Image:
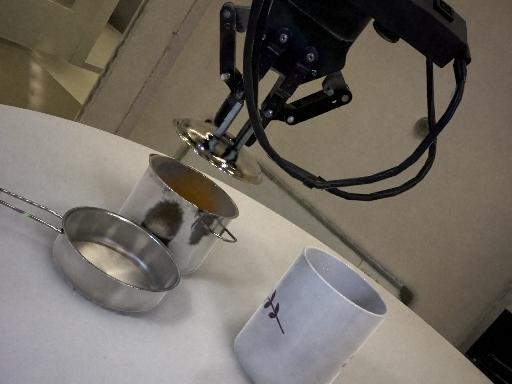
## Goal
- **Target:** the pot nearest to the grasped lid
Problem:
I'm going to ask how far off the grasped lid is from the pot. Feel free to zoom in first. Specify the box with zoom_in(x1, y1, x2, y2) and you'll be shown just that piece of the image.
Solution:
zoom_in(140, 80, 310, 250)
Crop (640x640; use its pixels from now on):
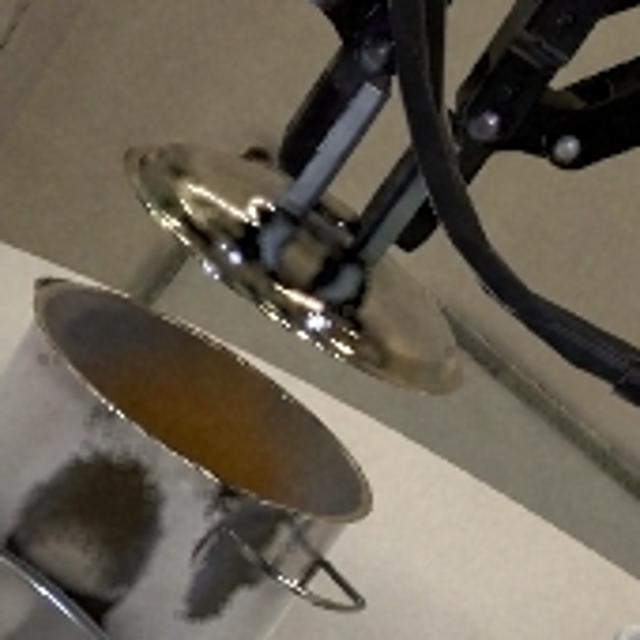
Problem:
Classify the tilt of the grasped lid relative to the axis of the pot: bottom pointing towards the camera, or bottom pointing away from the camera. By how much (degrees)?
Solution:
away, 2°
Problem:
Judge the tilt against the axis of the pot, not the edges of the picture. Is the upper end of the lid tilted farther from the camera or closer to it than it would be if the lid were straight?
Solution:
closer
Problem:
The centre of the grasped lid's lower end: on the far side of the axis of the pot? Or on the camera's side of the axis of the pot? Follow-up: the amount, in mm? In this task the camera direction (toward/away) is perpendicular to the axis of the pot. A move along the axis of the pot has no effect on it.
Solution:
Can't tell exactly from this view: somewhere between 3.0 mm to the camera's side and 11.0 mm to the far side. A closer look or another angle would help.
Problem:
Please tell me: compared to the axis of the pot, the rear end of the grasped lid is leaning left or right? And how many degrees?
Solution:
right, 1°
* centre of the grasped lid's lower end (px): (297, 268)
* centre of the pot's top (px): (208, 398)
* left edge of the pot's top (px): (39, 287)
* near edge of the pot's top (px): (172, 452)
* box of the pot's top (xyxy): [33, 282, 373, 522]
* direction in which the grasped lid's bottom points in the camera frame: [-0.57, 0.77, 0.27]
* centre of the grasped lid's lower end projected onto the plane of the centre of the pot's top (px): (209, 399)
